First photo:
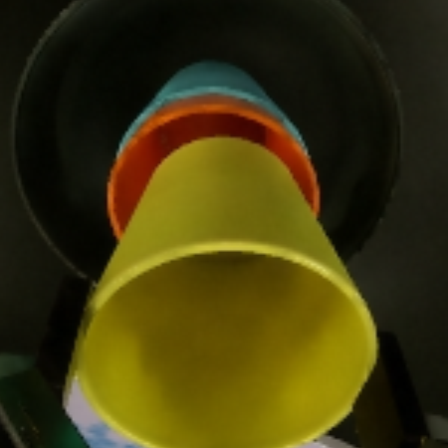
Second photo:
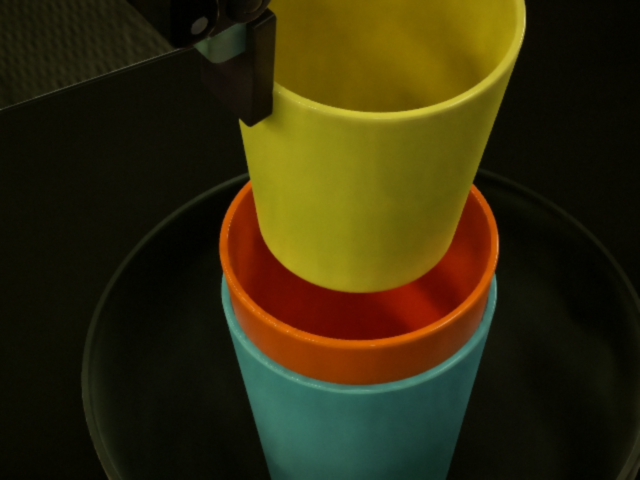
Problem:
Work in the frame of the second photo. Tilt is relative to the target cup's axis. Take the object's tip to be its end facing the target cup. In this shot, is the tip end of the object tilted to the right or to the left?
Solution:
It's tilted to the left.
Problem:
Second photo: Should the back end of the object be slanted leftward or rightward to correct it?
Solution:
It should be slanted leftward.
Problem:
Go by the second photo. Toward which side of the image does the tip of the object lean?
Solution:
Left
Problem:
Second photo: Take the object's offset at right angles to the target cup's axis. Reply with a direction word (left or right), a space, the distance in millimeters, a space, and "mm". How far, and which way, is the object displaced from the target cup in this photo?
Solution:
left 0.8 mm
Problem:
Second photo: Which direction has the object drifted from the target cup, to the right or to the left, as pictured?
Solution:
It has drifted to the left.
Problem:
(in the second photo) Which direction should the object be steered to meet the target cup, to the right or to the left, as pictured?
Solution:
It should be steered to the right.
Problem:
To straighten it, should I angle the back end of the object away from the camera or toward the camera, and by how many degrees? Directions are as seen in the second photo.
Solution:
Away from the camera, 2 degrees
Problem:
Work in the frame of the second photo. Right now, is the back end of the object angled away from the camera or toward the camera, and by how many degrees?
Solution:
Toward the camera, 2 degrees
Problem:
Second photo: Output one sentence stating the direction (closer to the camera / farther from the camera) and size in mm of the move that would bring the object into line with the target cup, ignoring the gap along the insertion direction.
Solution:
Move it 4.3 mm closer to the camera.
